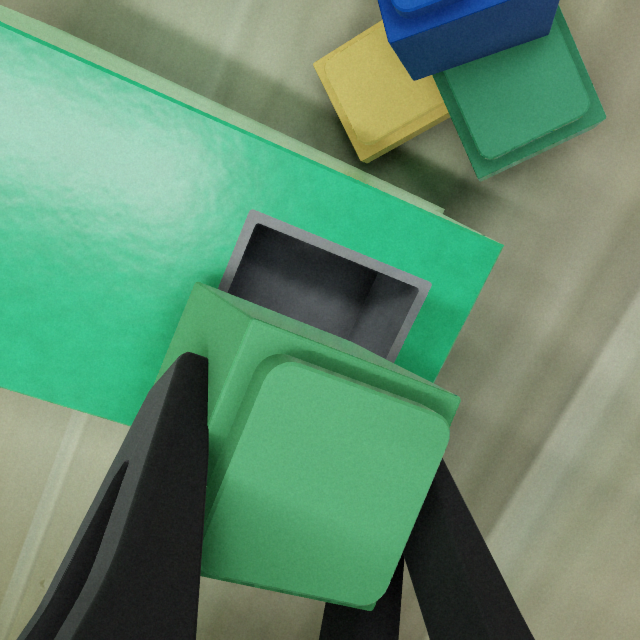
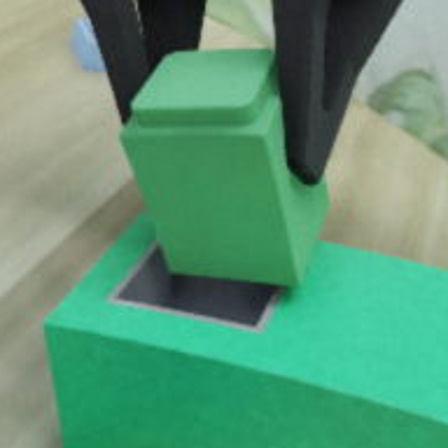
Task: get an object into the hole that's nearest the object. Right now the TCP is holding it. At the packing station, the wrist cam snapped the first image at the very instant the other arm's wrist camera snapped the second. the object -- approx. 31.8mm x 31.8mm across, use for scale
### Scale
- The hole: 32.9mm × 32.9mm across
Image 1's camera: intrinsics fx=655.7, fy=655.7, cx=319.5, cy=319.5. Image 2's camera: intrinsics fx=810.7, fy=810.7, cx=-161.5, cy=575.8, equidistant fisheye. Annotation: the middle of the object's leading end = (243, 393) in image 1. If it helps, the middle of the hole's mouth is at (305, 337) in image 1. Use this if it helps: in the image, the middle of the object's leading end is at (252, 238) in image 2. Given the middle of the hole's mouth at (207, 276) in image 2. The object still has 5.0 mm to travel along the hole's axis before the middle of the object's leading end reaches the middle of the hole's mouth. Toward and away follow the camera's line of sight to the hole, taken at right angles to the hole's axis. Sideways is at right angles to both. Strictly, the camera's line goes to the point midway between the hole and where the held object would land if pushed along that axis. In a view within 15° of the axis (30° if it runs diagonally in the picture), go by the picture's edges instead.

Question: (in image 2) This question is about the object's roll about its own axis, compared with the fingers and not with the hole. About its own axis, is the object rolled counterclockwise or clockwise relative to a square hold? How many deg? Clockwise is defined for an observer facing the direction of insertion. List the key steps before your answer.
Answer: Across its leading end, its midline runs from (192, 234) to (316, 245)
Square in the fingers, that would run from (191, 234) to (316, 245)
So it's rolled about 0°
Final answer: 0 deg
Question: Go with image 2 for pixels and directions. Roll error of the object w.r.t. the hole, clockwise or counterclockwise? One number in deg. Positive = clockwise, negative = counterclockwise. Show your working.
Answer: Across its leading end, its midline runs from (192, 234) to (316, 245)
Matched to the hole, that would run from (191, 235) to (317, 243)
So it's rolled about 2° clockwise
Final answer: 2
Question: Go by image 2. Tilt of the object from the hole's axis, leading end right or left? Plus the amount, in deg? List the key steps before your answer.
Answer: Leading end at (252, 238)
30 mm back along its center line: (221, 129)
If it were straight, that would be at (246, 118)
The difference has a component of 25.7 px left
At about 4.59 px/mm, that's 25.7 / 4.59 = 5.6 mm
Its back end leans asin(5.6 / 30) = 11° that way, so its leading end points right
Final answer: Right, 11 deg
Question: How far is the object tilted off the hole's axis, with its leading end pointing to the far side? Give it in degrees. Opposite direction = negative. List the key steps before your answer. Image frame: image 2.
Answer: If it were straight, the object would be seen about 63° from end-on
It's seen about 54° from end-on
Its back end leans 63 - 54 = 9° to the near side, so its leading end points to the far side
Final answer: 9
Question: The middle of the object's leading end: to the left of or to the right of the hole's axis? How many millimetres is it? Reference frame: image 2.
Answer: Right, 11.0 mm
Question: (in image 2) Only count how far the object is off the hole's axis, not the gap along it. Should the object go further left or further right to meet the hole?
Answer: left
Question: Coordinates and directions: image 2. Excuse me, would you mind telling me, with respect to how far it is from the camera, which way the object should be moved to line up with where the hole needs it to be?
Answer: Nearer the camera
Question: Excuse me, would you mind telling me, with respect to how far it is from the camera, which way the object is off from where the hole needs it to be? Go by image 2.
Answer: Too far from the camera
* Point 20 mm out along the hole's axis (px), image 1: (322, 380)
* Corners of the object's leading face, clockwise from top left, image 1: (195, 280), (351, 341), (287, 495), (125, 451)
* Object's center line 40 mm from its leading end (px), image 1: (322, 482)
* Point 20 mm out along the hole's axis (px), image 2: (202, 197)
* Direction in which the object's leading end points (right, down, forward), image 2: [0.51, 0.51, 0.69]
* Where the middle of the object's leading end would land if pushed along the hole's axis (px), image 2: (253, 257)
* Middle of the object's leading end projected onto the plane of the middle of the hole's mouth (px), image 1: (242, 382)
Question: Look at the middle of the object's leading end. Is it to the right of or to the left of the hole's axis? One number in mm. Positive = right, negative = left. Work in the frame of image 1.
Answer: -13.3
